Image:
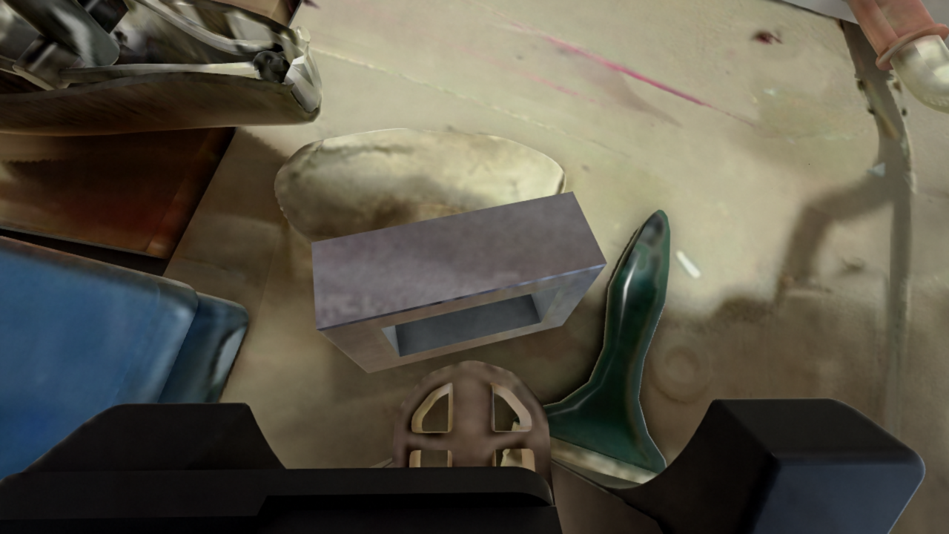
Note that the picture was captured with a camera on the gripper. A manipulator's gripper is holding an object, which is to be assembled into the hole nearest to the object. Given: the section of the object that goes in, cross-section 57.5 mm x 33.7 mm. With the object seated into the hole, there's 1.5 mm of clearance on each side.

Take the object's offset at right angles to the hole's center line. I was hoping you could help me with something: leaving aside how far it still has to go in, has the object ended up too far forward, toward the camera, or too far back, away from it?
back
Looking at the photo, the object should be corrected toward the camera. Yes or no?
Yes
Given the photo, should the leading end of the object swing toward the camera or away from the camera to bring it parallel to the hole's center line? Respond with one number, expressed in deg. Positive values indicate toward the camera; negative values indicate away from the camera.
-3
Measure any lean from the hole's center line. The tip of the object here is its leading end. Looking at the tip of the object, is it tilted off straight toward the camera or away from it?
Toward
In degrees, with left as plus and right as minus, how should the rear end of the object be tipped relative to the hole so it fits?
-14°
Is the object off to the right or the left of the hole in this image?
The left
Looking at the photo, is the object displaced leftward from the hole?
Yes
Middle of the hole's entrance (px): (472, 325)
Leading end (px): (470, 367)
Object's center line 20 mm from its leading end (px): (471, 415)
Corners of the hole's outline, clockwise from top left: (380, 328), (560, 286), (540, 322), (399, 357)
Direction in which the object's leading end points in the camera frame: [-0.01, -0.91, 0.41]
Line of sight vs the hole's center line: 72°
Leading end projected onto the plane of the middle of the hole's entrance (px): (466, 350)
